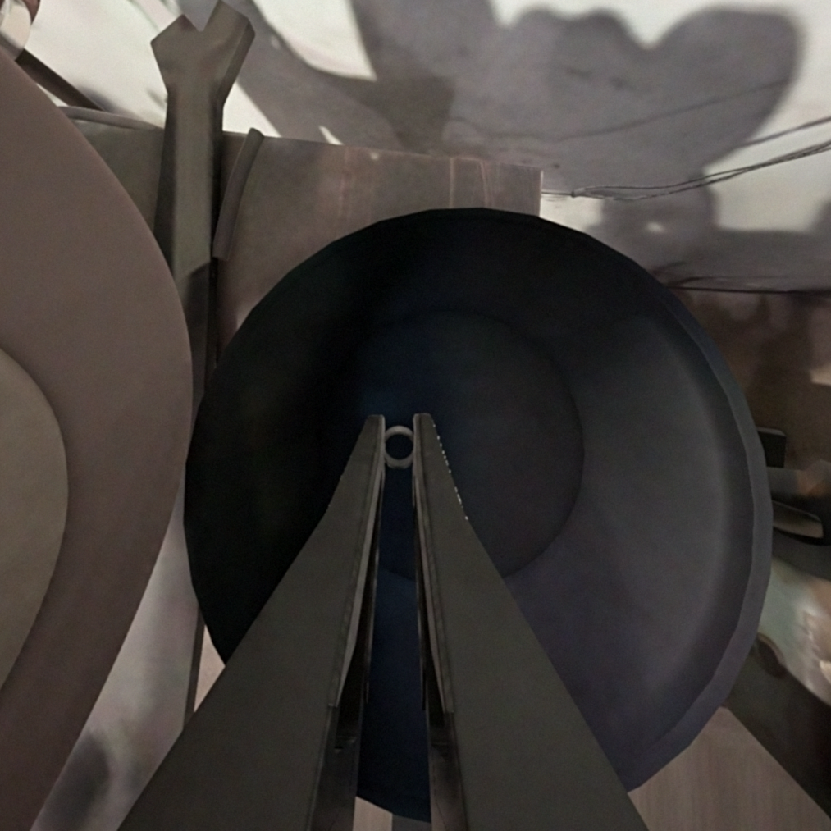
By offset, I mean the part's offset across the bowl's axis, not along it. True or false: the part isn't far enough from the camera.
True
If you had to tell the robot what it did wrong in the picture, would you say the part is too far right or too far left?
I'd say it's too far left.
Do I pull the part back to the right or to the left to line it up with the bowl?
right
